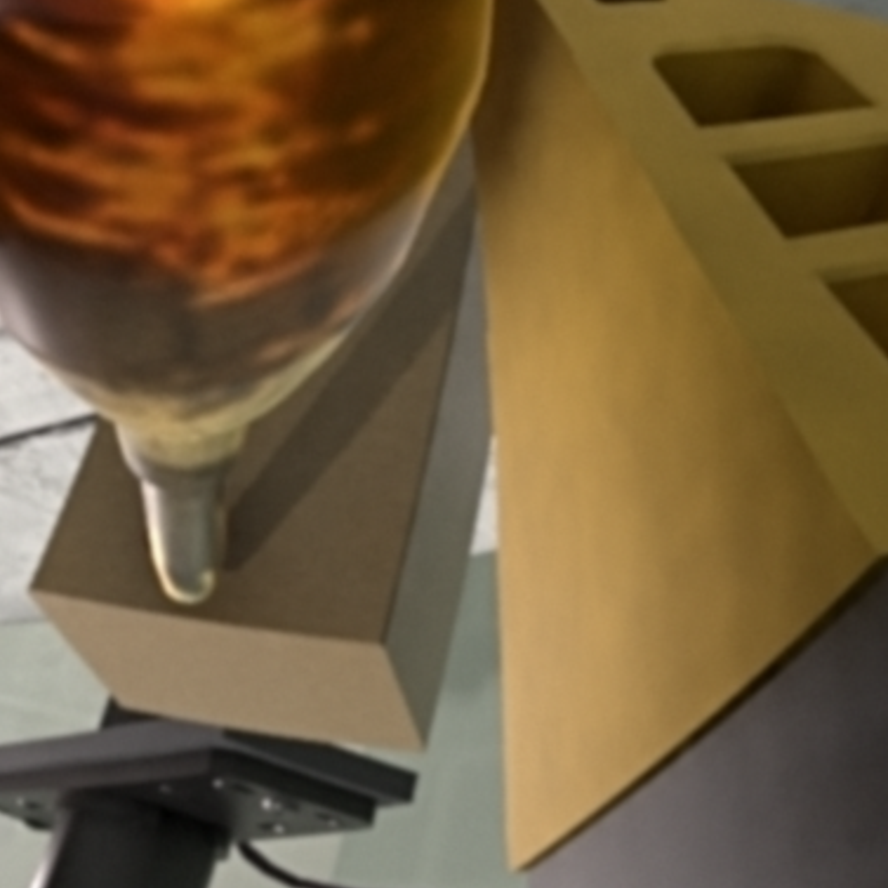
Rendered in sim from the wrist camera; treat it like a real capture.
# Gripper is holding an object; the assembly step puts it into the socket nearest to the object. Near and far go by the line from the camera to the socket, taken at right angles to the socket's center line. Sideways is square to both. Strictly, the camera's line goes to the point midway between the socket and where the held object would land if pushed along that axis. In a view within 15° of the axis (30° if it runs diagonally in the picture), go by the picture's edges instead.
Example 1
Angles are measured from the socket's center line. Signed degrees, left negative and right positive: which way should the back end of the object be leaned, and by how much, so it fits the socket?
-11.1°
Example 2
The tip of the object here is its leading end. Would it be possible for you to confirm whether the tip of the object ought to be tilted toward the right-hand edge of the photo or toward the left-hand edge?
It ought to be tilted toward the right-hand edge.
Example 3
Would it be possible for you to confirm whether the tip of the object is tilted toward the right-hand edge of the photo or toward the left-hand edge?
It is tilted toward the left-hand edge.
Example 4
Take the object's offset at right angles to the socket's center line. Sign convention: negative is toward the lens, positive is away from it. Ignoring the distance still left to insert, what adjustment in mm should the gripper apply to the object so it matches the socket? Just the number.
7.0
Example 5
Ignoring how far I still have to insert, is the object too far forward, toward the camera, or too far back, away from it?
It's too far forward.
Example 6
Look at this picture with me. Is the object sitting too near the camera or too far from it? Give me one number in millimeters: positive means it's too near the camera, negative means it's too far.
+7.0 mm
